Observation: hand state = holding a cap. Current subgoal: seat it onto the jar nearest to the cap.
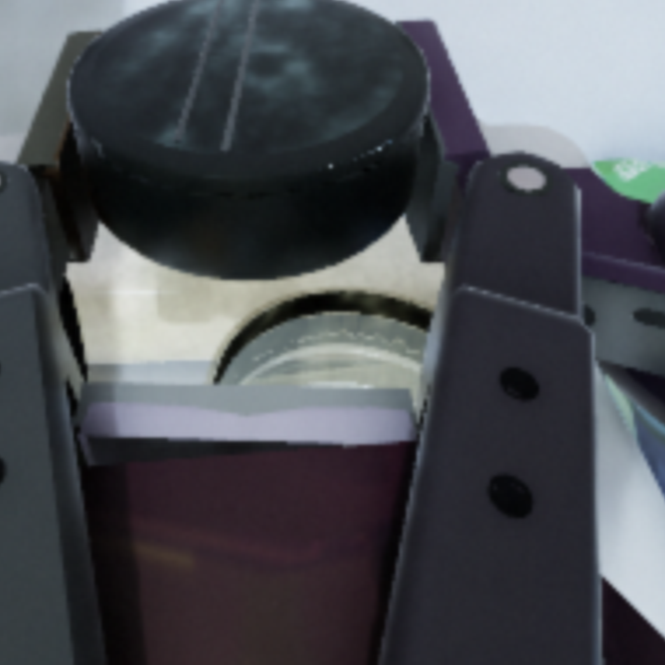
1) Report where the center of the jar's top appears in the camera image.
(365, 398)
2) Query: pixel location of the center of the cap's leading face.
(247, 158)
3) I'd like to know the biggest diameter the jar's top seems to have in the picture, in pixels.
356 px
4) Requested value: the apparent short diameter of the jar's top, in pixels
275 px
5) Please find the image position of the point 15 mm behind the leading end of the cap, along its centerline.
(244, 84)
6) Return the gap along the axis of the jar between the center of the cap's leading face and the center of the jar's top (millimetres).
24.9 mm
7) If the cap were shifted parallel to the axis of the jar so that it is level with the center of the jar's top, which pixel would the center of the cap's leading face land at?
(249, 271)
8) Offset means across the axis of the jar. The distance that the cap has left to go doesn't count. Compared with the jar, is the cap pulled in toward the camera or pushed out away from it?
Pushed out
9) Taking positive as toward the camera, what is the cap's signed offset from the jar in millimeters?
-26.4 mm
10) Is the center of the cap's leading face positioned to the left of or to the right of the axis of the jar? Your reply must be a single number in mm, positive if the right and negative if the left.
-19.5
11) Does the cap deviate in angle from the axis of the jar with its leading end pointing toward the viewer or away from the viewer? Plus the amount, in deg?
away, 8°
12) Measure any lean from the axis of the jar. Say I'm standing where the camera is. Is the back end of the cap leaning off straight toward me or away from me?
Toward
